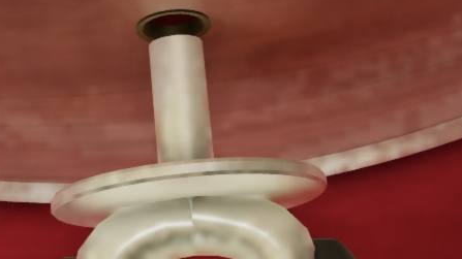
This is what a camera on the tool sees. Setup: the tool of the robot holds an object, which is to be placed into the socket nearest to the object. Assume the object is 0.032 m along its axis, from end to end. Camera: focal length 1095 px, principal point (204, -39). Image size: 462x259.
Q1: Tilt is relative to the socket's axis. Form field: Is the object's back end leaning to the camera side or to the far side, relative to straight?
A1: The back end leans 5° to the far side.
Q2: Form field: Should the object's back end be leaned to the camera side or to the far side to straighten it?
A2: The back end should be leaned 5° to the camera side.
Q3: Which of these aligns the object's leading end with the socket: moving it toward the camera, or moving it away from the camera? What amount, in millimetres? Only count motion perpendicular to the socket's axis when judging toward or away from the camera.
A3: 0 mm
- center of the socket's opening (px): (173, 28)
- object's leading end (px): (175, 43)
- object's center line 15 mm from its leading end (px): (188, 186)
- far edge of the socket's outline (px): (174, 41)
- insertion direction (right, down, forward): [-0.10, -0.88, 0.47]
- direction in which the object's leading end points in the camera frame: [-0.10, -0.92, 0.38]
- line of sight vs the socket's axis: 66°
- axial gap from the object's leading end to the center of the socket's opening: 2 mm
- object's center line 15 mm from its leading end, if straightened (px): (188, 183)
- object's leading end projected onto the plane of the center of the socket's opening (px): (174, 29)
